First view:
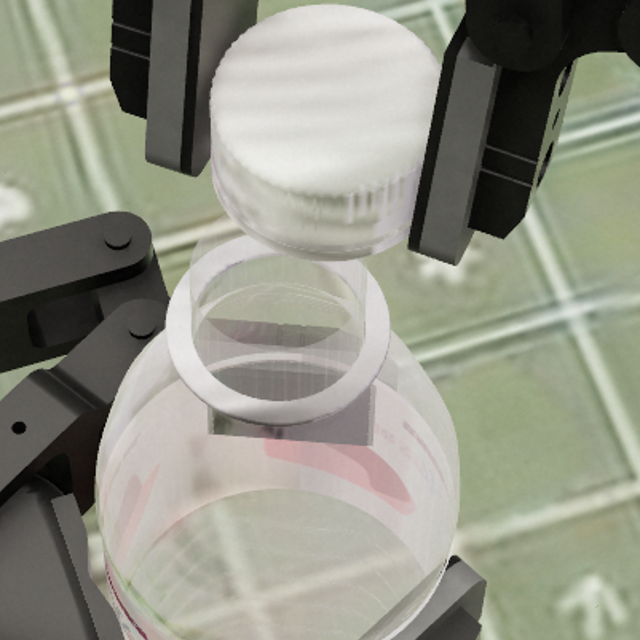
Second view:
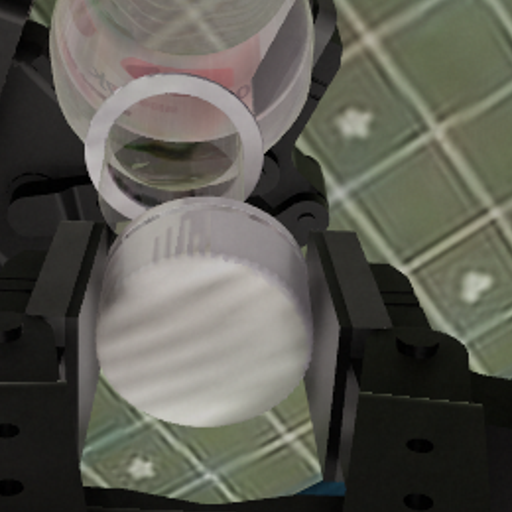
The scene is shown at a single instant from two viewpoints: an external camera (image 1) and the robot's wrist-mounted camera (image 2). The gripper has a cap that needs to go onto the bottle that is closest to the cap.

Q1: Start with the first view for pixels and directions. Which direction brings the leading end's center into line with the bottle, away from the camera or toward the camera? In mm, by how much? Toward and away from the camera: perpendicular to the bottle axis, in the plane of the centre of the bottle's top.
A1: 0 mm
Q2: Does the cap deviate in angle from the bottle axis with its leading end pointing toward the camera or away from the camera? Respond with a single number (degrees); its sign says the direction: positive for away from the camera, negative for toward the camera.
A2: -1
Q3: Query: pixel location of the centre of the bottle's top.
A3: [278, 324]
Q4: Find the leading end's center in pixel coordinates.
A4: [327, 165]
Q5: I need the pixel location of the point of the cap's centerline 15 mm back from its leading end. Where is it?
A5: [330, 98]
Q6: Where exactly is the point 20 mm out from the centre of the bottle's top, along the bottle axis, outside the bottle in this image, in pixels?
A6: [279, 252]
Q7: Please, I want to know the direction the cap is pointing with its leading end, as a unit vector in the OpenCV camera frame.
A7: [-0.05, 0.52, 0.85]
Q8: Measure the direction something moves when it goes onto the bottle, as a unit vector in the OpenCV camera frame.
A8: [-0.05, 0.50, 0.86]
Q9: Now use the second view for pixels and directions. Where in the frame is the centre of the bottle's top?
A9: [174, 155]
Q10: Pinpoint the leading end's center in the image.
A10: [205, 284]
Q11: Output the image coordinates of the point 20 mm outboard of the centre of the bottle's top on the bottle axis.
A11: [170, 213]
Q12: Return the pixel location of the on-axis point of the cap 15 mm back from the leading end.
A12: [203, 345]
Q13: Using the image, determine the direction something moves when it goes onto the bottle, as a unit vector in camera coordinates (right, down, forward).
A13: [0.06, -0.51, 0.86]
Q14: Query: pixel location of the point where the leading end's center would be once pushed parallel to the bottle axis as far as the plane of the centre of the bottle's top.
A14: [208, 148]
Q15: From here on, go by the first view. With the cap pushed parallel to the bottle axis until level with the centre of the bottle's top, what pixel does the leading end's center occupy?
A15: [322, 328]
